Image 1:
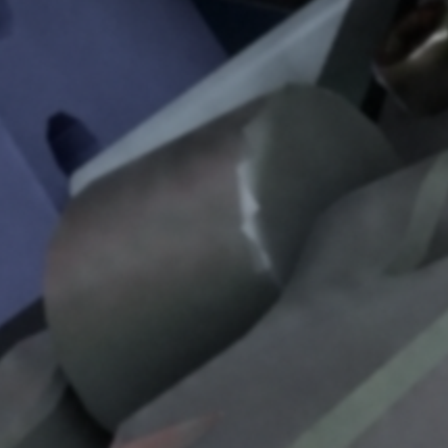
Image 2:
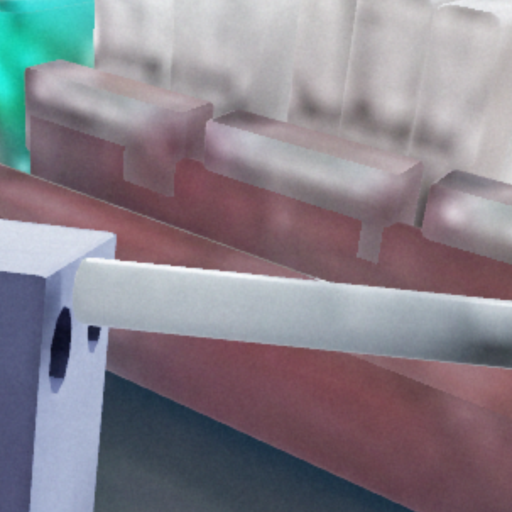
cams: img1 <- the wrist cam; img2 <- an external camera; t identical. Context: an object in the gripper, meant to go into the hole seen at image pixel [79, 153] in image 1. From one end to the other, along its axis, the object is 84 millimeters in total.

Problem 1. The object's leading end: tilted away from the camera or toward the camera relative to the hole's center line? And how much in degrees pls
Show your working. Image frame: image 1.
Leading end at (90, 204)
20 mm back along its center line: (258, 84)
If it were straight, that would be at (259, 82)
The difference has a component of 1.4 px toward the camera
At about 4.2 px/mm, that's 1.4 / 4.2 = 0.3 mm
Its rear end leans asin(0.3 / 20) = 1° that way, so its leading end points away from the camera
Answer: Away, 1 degree

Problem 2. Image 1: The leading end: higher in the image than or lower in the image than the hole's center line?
Lower

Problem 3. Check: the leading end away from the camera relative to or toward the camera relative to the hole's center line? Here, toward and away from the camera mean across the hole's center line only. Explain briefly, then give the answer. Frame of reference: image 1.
Image 1: leading end at (90, 204), hole at (79, 153)
Image 2: leading end at (78, 290), hole at (60, 350)
Let g be the gap along the axis, d the offset away from image 1's camera, and s the offset downward in image 1
s ≈ 4.5 mm
In image 1 it looks -1.5 mm out along the axis: 0.88 g + 0.48 d - 0.01 s = -1.5
In image 2 it looks -5.9 mm across the axis (down is positive): 0.96 d + 0.27 s = -5.9
Solving: g = 2.4 mm, d = -7.4 mm
Answer: Toward
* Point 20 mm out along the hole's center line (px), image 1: (236, 38)
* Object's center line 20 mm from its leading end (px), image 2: (284, 311)
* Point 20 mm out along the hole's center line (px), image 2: (254, 373)
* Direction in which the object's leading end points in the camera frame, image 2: [-0.99, -0.10, 0.02]
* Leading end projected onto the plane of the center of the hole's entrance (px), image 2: (55, 287)
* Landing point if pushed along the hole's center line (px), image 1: (72, 217)

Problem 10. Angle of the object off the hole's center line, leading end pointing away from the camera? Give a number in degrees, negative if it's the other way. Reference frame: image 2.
0
